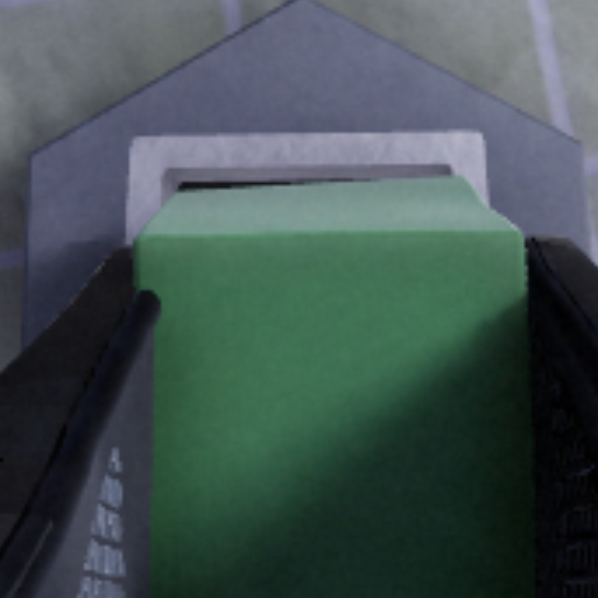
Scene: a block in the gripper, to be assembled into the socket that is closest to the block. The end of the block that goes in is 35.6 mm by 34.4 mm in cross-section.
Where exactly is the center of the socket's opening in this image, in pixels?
(309,315)

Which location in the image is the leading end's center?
(325,329)

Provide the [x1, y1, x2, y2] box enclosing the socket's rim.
[154, 162, 472, 478]

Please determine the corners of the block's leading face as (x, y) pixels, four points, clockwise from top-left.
(168,188), (469,174), (485,471), (181,485)

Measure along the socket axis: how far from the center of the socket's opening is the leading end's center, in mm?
Can't tell exactly from nearly end-on: probably 0 to 9 mm. A side view would settle it.

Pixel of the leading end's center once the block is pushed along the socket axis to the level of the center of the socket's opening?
(324,327)

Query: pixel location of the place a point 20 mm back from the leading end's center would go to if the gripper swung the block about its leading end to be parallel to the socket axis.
(332,338)

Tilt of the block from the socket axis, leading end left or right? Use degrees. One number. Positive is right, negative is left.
1

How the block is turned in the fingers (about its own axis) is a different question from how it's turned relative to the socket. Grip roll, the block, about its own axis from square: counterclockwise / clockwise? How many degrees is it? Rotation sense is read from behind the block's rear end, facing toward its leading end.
counterclockwise, 2°

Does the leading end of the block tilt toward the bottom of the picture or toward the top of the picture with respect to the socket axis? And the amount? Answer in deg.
up, 12°

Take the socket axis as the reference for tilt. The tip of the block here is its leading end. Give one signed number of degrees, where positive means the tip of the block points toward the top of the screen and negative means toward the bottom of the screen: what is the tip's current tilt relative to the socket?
12

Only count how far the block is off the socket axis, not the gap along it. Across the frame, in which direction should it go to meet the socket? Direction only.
left

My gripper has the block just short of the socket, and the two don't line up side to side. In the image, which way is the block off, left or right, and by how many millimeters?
Right, 2 mm

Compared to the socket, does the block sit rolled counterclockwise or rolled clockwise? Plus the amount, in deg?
counterclockwise, 2°

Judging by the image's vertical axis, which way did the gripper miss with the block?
Down

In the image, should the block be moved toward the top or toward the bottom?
Top
